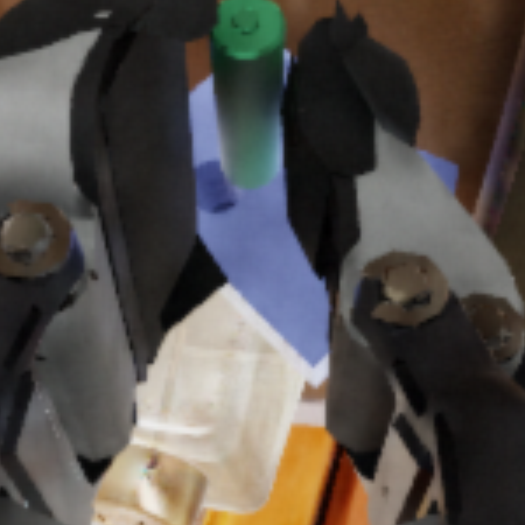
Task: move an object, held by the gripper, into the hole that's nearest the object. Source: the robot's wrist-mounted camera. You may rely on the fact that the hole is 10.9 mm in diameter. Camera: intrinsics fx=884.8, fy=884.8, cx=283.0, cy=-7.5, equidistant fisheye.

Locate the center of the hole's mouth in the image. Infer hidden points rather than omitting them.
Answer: (215, 186)
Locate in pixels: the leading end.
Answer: (250, 163)
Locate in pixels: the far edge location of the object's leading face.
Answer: (242, 137)
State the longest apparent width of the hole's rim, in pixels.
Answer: 56 px
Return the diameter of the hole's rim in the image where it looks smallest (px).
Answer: 53 px
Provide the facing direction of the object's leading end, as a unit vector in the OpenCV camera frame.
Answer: [-0.02, 0.58, 0.82]
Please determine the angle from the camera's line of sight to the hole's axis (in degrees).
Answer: 20°
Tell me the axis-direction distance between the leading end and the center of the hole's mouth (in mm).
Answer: 18.3 mm
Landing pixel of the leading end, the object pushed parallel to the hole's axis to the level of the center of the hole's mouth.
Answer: (257, 196)
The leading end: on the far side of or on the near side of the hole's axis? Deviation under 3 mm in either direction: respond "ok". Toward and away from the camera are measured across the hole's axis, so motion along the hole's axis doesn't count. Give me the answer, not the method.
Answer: Near side
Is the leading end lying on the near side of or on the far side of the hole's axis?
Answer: Near side
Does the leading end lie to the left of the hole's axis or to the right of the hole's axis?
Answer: Right
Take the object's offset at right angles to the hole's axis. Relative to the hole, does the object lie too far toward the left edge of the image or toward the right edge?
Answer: It lies too far toward the right edge.
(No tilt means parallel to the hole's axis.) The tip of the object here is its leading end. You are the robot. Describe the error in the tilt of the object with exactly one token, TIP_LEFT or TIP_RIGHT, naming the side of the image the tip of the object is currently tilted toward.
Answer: TIP_LEFT
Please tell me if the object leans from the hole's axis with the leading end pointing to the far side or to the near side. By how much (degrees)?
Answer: Near side, 3°
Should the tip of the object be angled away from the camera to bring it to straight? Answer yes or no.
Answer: yes
